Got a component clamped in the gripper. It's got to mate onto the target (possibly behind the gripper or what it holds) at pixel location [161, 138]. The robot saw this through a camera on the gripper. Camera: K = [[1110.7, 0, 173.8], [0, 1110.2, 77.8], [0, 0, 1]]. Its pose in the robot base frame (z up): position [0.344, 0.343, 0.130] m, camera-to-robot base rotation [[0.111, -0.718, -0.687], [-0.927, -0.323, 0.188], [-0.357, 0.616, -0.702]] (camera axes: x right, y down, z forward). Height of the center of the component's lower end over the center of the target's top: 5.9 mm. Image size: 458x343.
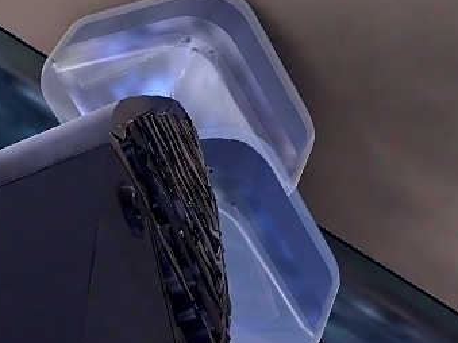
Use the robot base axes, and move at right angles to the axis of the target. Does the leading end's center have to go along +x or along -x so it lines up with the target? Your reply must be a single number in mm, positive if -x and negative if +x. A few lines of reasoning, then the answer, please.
Move right ≈ -12.2 mm, along [-0.20, -0.98, 0.00]
Move to the far side ≈ -3.7 mm, along [-0.98, 0.20, 0.00]
x: -12.2 × -0.2 + -3.7 × -0.98 = 6.1 mm
Final answer: -6.1

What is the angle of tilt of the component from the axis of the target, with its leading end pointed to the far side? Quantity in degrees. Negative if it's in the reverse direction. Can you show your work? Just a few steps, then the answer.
If it were straight, the component would be seen about 51° from end-on
It's seen about 51° from end-on
Its rear end leans 51 - 51 = 0°
Final answer: 0

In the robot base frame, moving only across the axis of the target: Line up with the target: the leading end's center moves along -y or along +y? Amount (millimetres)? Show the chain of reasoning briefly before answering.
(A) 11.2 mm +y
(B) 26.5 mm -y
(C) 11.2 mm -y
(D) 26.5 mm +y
Move right ≈ -12.2 mm, along [-0.20, -0.98, 0.00]
Move to the far side ≈ -3.7 mm, along [-0.98, 0.20, 0.00]
y: -12.2 × -0.98 + -3.7 × 0.2 = 11.2 mm
Final answer: A

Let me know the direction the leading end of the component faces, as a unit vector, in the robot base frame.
[0.01, -0.01, -1.00]

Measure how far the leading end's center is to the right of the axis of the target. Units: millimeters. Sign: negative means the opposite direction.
12.2

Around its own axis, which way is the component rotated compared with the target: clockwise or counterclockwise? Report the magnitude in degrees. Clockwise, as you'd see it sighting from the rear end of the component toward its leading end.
Clockwise, 1 degree

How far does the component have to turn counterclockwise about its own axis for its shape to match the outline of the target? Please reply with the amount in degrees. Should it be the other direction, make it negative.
1

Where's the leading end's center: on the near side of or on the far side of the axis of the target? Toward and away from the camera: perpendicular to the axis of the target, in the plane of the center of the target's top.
Far side

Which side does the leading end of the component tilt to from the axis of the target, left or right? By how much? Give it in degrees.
0 degrees

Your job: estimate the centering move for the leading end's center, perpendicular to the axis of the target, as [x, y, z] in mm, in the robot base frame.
[6.1, 11.2, 0.0]

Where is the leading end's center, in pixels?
[210, 215]

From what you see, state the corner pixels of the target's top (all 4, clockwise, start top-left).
[20, 72], [201, 28], [305, 206], [128, 229]

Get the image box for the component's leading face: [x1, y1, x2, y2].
[67, 114, 357, 297]

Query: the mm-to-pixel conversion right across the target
6.4

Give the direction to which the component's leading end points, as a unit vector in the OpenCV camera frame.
[0.37, -0.62, 0.69]

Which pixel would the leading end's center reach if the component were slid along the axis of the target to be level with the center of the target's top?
[223, 188]
